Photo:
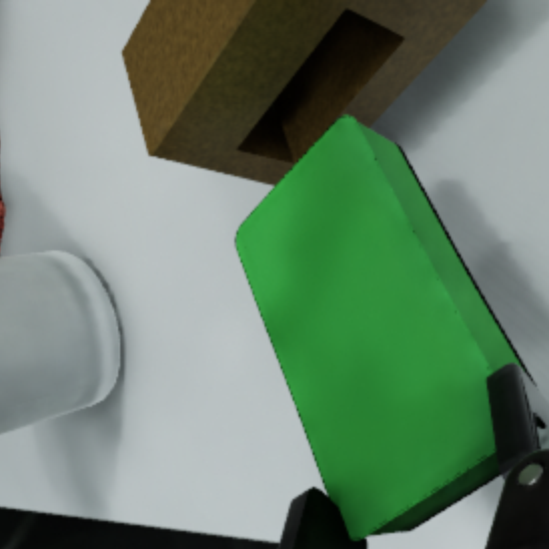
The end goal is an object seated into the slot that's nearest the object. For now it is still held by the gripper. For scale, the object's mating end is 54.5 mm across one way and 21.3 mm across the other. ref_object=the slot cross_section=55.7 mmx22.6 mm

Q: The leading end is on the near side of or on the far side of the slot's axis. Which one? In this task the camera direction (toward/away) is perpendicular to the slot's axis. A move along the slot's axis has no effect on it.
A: far side

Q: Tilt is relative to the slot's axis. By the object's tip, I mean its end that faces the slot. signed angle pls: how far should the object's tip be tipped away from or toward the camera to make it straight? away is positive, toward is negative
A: -6°

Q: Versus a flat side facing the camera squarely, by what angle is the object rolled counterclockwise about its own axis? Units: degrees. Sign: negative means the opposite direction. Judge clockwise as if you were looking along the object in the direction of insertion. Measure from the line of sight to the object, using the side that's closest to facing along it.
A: 30

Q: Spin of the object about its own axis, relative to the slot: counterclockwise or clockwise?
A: clockwise

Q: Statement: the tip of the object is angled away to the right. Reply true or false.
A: false

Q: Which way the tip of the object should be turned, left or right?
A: It should be turned to the right.
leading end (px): (310, 185)
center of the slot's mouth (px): (317, 96)
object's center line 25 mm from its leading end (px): (339, 247)
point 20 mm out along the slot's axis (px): (337, 150)
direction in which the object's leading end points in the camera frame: [-0.37, -0.82, 0.44]
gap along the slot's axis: 18.5 mm
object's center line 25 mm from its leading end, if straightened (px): (335, 254)
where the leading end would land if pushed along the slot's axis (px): (293, 137)
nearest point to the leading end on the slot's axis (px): (336, 146)
